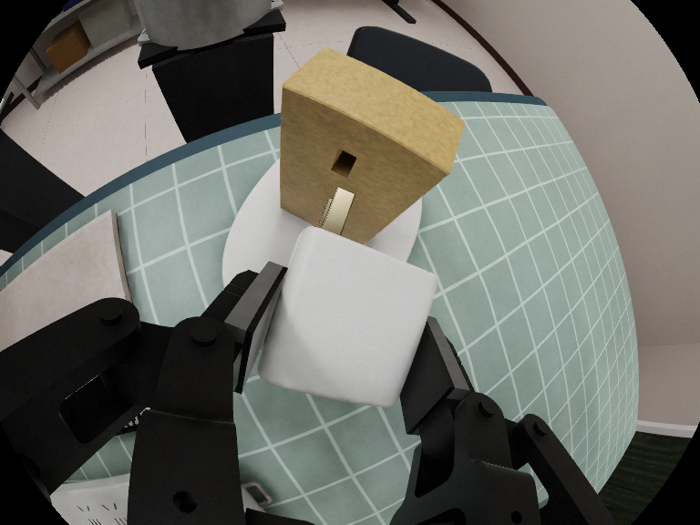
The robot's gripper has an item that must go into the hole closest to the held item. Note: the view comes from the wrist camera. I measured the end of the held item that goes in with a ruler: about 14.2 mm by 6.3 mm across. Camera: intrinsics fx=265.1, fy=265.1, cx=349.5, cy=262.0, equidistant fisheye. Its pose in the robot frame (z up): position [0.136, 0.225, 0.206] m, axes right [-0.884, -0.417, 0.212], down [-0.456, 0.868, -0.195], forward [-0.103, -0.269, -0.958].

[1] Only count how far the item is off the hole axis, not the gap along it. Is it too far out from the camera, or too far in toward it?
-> Too far in toward the camera, 2.6 mm.
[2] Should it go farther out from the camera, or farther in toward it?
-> Farther out from the camera, 2.6 mm.
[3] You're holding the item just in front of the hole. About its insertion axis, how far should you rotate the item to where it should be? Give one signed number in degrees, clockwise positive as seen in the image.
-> -6°
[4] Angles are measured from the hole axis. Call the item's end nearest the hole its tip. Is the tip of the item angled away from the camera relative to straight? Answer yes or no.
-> no
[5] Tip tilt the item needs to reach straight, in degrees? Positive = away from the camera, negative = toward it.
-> +7°
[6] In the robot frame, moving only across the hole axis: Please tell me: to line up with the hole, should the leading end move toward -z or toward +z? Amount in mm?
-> -z, 2.2 mm
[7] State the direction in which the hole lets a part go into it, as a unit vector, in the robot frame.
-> [0.00, -1.00, 0.00]
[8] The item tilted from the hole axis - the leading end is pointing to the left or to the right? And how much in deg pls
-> left, 8 degrees
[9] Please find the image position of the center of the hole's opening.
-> (343, 164)
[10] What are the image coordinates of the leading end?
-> (341, 195)
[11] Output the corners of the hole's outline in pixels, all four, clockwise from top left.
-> (338, 148), (357, 157), (346, 178), (330, 169)
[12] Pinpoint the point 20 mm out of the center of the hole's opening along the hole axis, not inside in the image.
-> (316, 207)
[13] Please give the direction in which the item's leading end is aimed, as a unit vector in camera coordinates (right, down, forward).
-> [0.32, -0.94, 0.12]
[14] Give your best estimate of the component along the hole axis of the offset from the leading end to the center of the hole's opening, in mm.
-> 13.1 mm
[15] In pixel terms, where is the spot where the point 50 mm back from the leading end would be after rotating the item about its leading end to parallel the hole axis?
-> (268, 336)
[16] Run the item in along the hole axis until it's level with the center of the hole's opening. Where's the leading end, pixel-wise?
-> (357, 167)
